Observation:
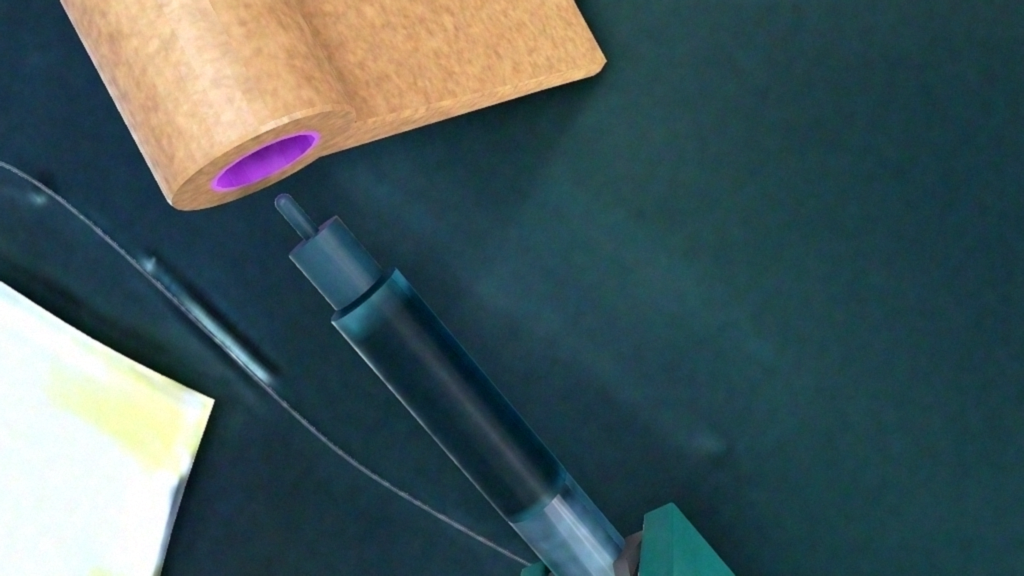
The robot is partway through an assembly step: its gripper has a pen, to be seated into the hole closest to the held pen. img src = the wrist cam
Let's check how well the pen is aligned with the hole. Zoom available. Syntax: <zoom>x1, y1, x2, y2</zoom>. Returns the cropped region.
<zoom>130, 120, 570, 560</zoom>
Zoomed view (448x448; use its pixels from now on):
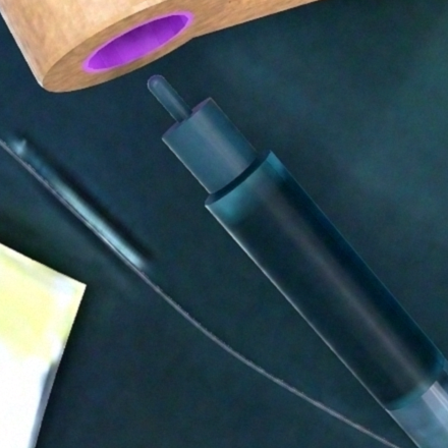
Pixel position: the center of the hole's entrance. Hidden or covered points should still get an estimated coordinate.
[138, 42]
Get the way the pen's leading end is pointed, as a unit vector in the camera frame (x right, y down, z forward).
[-0.61, -0.75, -0.26]
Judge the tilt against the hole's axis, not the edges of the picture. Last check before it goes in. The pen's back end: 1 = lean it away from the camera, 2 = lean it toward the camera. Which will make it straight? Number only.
2
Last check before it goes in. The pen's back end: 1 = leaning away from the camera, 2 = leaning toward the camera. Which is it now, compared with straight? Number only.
1
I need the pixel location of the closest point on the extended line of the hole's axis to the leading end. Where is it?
[157, 77]
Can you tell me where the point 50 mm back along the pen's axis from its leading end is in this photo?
[436, 408]
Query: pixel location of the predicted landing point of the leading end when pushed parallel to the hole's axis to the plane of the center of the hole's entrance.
[131, 40]
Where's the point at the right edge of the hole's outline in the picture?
[188, 18]
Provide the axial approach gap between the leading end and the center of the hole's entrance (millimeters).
4.3 mm
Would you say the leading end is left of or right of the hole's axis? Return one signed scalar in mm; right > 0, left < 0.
-0.6
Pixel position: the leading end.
[150, 76]
